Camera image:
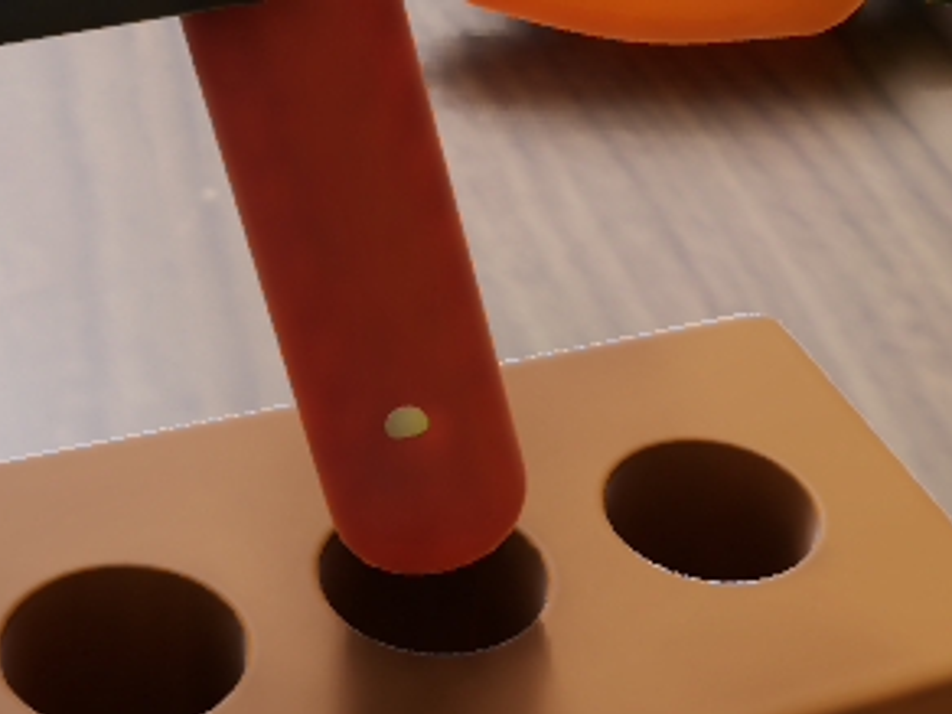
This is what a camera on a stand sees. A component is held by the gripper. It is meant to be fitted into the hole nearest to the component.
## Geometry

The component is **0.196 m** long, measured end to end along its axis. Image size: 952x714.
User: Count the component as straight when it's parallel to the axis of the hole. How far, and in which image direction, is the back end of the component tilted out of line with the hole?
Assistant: 15° to the left

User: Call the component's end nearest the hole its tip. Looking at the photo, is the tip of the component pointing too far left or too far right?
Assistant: It's pointing too far right.

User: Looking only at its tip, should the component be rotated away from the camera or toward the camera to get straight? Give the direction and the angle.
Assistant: Toward the camera, 6°

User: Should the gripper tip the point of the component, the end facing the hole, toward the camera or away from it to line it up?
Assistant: Toward the camera
